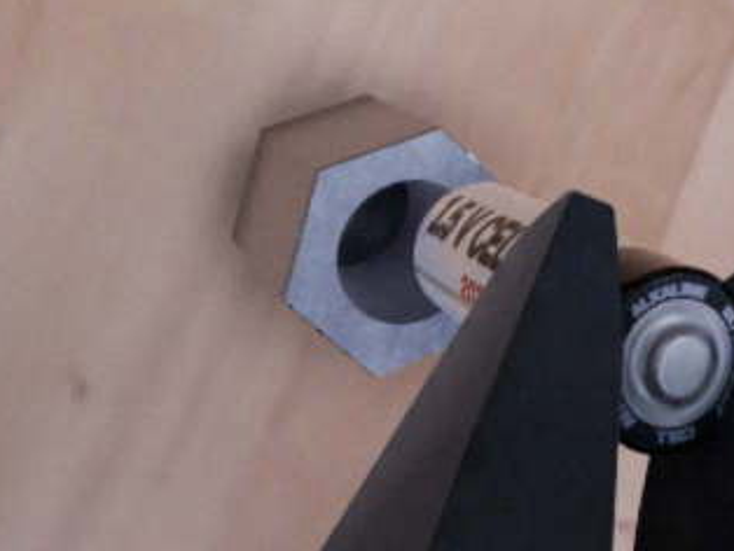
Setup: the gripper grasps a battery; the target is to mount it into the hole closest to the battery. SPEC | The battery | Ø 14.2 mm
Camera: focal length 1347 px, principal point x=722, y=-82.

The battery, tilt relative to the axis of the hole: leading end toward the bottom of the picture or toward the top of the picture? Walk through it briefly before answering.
Leading end at x=476, y=247
50 mm back along its center line: x=682, y=366
If it were straight, that would be at x=691, y=387
The difference has a component of 22.5 px toward the top of the picture
At about 13.27 px/mm, that's 22.5 / 13.27 = 1.7 mm
Its rear end leans asin(1.7 / 50) = 2° that way, so its leading end points toward the bottom of the picture
Final answer: down
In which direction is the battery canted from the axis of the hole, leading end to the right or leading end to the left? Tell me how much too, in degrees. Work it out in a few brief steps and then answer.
Leading end at x=476, y=247
50 mm back along its center line: x=682, y=366
If it were straight, that would be at x=691, y=387
The difference has a component of 8.7 px to the left
At about 11.97 px/mm, that's 8.7 / 11.97 = 0.7 mm
Its rear end leans asin(0.7 / 50) = 1° that way, so its leading end points to the right
Final answer: right, 1 degree
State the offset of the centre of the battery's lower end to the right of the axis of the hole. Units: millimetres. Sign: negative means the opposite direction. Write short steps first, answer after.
Leading end at x=476, y=247, hole at x=409, y=251
Gap along the axis ≈ 16.2 mm
Pushed straight in, it lands at x=432, y=219
Its miss has a component of 23.2 px to the right
Scale that way ≈ 8.39 px/mm
Offset = 23.2 / 8.39 = 2.8 mm
Final answer: 2.8
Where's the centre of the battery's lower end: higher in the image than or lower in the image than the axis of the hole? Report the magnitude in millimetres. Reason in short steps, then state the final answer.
Leading end at x=476, y=247, hole at x=409, y=251
Gap along the axis ≈ 16.2 mm
Pushed straight in, it lands at x=432, y=219
Its miss has a component of 30.2 px toward the top of the picture
Scale that way ≈ 8.47 px/mm
Offset = 30.2 / 8.47 = 3.6 mm
Final answer: higher, 3.6 mm
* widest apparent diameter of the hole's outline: 152 px
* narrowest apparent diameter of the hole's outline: 134 px
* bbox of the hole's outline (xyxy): [336, 179, 478, 324]
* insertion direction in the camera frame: [-0.48, 0.00, 0.88]
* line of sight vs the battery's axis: 21 degrees
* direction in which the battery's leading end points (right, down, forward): [-0.47, 0.04, 0.88]
